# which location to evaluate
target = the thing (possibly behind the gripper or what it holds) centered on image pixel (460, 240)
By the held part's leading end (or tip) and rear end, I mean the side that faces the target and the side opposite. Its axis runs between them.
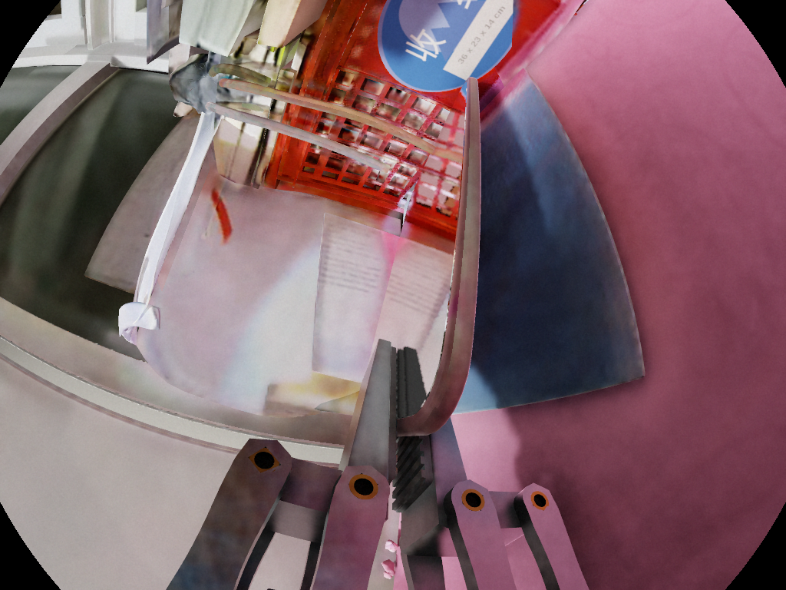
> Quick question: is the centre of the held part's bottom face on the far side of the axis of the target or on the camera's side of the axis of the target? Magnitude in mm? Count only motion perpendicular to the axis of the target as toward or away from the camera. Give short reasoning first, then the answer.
Leading end at (425, 241), target at (460, 240)
Gap along the axis ≈ 23.4 mm
Pushed straight on, it lands at (462, 255)
Its miss has a component of 7.4 px towards the camera
Scale that way ≈ 0.91 px/mm
Offset = 7.4 / 0.91 = 8.1 mm
So: camera's side, 8.1 mm
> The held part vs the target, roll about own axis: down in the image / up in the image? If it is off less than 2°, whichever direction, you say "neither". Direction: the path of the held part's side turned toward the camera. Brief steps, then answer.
Across its leading end, its midline runs from (386, 437) to (442, 145)
Matched to the target, that would run from (385, 437) to (443, 143)
So it's rolled about 1° up in the image
So: neither
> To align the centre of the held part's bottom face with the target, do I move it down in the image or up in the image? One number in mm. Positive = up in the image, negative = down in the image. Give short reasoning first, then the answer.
Leading end at (425, 241), target at (460, 240)
Gap along the axis ≈ 23.4 mm
Pushed straight on, it lands at (462, 255)
Its miss has a component of 13.7 px down in the image
Scale that way ≈ 1.79 px/mm
Offset = 13.7 / 1.79 = 7.7 mm
So: 7.7
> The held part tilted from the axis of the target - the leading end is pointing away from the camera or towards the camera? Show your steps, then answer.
Leading end at (425, 241)
10 mm back along its center line: (407, 235)
If it were straight, that would be at (408, 235)
The difference has a component of 1.6 px away from the camera
At about 0.69 px/mm, that's 1.6 / 0.69 = 2.3 mm
Its rear end leans asin(2.3 / 10) = 13° that way, so its leading end points towards the camera
So: towards
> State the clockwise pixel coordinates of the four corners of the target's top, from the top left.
(522, 64), (644, 379), (385, 418), (403, 204)
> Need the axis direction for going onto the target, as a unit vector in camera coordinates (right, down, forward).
[0.90, 0.26, 0.36]
